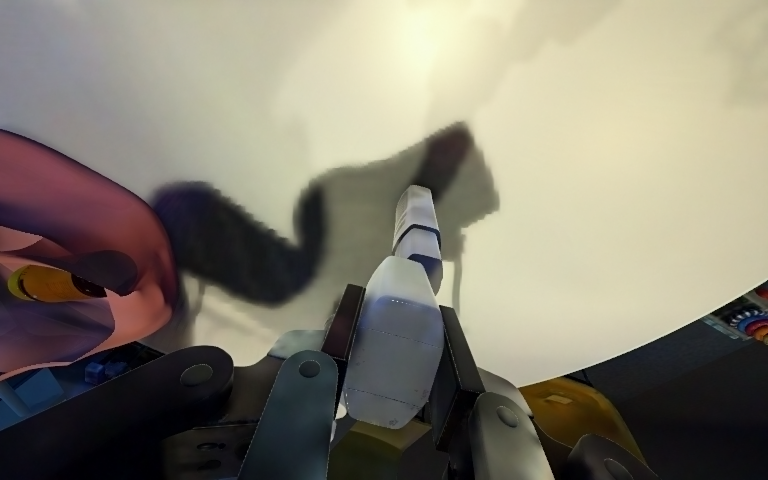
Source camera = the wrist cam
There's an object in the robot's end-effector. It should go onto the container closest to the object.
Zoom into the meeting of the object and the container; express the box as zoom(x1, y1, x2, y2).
zoom(240, 160, 560, 480)
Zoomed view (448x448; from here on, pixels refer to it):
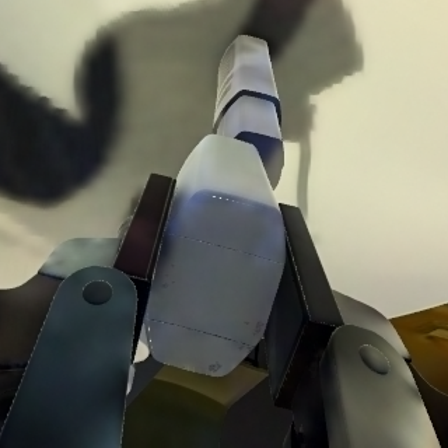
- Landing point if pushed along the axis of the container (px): (217, 169)
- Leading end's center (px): (214, 199)
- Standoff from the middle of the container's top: 16 mm

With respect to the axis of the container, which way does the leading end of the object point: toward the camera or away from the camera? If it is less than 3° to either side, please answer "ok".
Away

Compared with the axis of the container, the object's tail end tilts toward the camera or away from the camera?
Toward

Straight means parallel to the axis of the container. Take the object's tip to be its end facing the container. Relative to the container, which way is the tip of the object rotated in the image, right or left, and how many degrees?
Left, 2 degrees

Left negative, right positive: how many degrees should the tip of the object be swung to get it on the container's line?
2°
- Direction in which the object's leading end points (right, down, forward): [0.05, -0.21, 0.98]
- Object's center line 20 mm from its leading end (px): (214, 230)
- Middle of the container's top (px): (246, 175)
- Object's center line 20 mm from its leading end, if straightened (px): (211, 248)

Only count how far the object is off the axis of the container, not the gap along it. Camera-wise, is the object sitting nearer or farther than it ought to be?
nearer

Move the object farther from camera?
Yes
